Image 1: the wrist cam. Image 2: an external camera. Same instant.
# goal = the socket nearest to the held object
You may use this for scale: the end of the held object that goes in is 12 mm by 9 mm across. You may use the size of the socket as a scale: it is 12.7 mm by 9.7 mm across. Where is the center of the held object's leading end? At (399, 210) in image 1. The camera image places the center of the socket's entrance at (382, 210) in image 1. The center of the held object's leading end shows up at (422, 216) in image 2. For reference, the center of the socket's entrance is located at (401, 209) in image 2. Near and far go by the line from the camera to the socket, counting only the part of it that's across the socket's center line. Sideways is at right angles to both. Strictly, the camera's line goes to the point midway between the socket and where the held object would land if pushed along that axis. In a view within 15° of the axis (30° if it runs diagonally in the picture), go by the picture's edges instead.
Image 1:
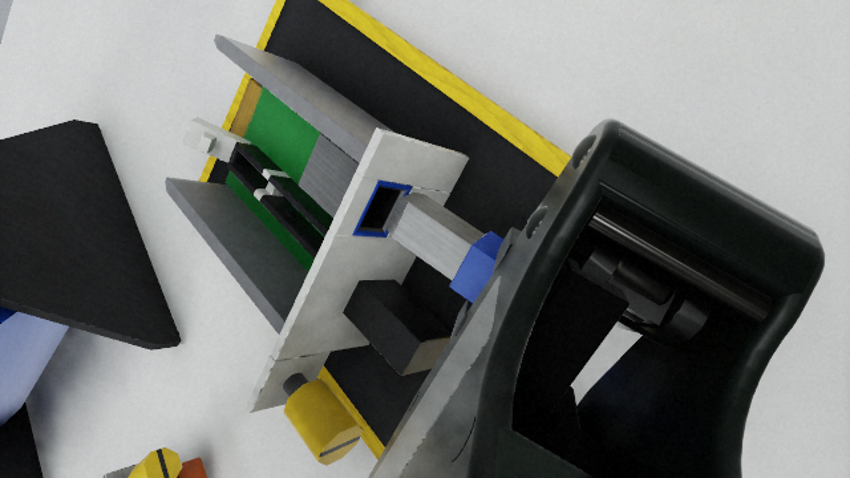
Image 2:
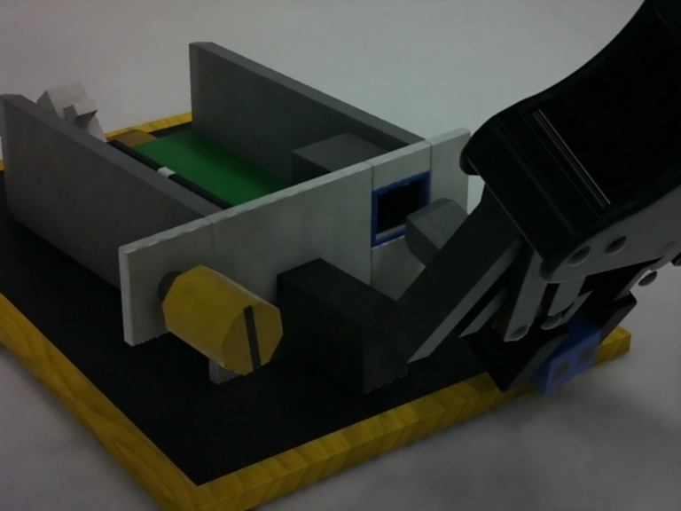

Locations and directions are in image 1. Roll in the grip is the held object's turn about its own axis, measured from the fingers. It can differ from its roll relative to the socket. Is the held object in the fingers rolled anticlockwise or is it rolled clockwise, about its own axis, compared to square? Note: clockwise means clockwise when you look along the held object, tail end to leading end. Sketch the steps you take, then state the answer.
Across its leading end, its midline runs from (392, 226) to (407, 193)
Square in the fingers, that would run from (390, 227) to (409, 192)
So it's rolled about 13° anticlockwise
Answer: anticlockwise
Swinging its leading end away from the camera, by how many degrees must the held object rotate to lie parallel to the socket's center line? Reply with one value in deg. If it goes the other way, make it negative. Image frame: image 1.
+17
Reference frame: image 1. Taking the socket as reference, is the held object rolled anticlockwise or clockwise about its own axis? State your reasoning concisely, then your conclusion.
Across its leading end, its midline runs from (392, 226) to (407, 193)
Matched to the socket, that would run from (390, 227) to (409, 192)
So it's rolled about 12° anticlockwise
Answer: anticlockwise
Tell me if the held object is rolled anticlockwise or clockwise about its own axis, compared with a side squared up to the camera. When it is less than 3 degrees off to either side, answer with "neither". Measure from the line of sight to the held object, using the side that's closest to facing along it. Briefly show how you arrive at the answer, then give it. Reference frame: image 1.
Across its leading end, its midline runs from (392, 226) to (407, 193)
Square to the camera, that would run from (388, 227) to (411, 193)
So it's rolled about 30° anticlockwise
Answer: anticlockwise
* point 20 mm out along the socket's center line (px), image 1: (431, 251)
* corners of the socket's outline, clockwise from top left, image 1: (380, 187), (406, 191), (385, 232), (358, 230)
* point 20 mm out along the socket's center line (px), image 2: (464, 241)
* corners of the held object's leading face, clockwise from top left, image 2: (404, 215), (443, 193), (441, 218), (401, 240)
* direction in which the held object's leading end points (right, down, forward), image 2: [-0.60, -0.62, 0.52]
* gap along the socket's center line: 4.0 mm
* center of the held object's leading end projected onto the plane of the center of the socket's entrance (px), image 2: (410, 210)
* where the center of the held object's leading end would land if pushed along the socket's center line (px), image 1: (390, 202)
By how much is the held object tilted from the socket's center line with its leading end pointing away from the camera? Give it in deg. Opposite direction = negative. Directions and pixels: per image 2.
-9
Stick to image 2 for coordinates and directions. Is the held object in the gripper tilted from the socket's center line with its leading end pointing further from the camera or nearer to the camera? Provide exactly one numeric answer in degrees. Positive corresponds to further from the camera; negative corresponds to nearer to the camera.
-9
